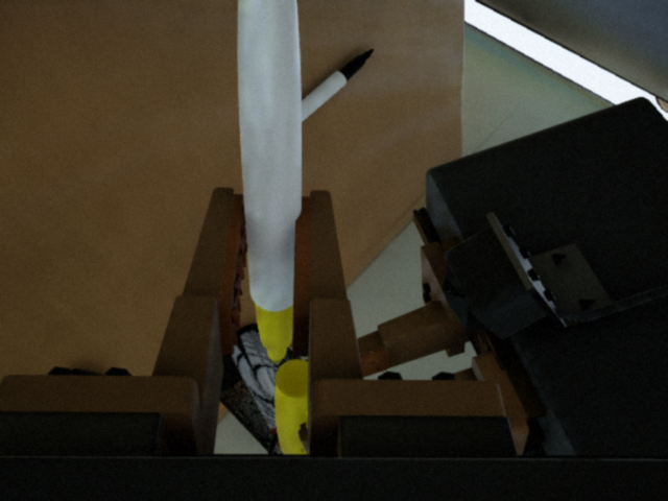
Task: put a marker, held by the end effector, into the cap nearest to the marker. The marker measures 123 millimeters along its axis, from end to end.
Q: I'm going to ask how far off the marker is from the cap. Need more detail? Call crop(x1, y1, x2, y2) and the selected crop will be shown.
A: crop(190, 310, 320, 440)
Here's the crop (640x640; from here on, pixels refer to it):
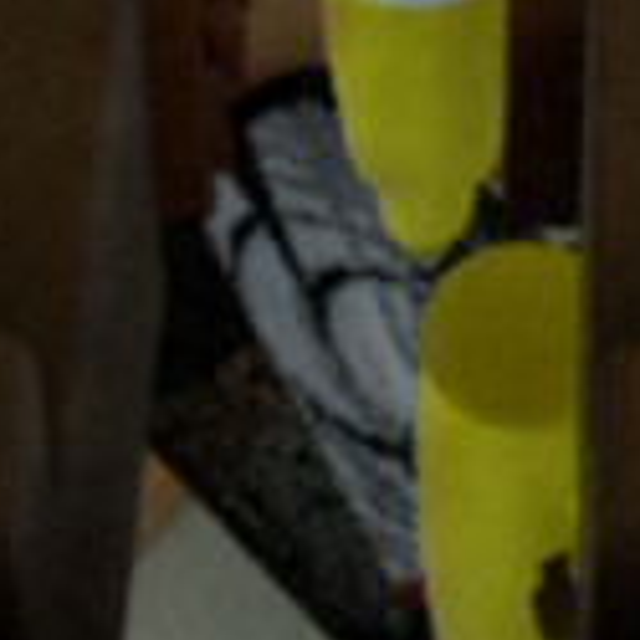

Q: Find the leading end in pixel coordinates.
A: (426, 259)

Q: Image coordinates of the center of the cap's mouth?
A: (525, 335)

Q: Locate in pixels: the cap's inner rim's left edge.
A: (432, 335)

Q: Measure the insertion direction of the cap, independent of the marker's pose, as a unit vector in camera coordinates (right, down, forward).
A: [-0.06, 0.61, 0.79]

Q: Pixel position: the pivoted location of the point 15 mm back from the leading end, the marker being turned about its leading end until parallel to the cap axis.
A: (425, 126)

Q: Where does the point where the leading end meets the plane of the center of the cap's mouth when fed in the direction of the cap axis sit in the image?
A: (428, 385)

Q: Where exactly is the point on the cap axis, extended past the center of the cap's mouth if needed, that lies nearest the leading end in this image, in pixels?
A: (530, 208)

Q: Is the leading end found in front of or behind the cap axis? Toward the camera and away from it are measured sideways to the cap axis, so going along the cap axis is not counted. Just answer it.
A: In front

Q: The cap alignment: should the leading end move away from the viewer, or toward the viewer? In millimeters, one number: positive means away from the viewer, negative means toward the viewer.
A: 3.4

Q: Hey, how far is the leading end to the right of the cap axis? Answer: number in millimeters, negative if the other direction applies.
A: -6.0

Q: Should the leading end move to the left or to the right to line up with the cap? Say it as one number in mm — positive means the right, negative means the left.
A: 6.0
